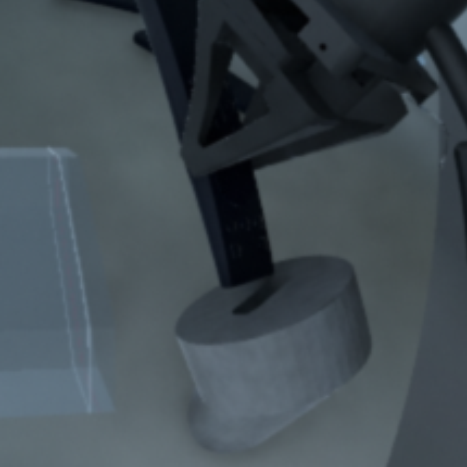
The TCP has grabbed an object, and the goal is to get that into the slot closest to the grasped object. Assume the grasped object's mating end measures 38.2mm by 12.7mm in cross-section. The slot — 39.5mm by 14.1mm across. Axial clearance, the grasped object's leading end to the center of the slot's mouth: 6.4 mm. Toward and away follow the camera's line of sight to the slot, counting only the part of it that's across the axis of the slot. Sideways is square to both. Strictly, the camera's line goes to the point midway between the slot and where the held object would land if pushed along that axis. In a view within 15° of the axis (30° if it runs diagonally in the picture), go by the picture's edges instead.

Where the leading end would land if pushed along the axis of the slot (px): (252, 293)
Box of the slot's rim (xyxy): [232, 275, 290, 314]

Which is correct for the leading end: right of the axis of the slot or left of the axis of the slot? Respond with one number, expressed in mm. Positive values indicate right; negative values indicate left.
-4.6

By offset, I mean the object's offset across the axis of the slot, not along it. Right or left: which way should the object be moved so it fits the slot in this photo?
right
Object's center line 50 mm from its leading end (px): (225, 178)

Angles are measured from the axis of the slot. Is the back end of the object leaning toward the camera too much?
No

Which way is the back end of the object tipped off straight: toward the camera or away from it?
The back end is tipped away from the camera.
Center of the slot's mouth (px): (262, 294)

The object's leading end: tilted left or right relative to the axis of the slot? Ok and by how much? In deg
Left, 10 degrees

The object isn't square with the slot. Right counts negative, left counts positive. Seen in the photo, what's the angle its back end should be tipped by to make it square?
10°

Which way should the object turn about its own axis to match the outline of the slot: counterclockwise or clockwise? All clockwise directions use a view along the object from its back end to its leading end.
Clockwise
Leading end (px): (247, 281)
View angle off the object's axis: 85 degrees

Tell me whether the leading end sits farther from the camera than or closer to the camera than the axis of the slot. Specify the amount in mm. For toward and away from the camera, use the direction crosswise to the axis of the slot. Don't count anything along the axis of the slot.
Unclear from this view: somewhere between 2.0 mm closer and 12.0 mm farther. I'd look again from closer, or from another side.
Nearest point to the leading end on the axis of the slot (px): (257, 282)
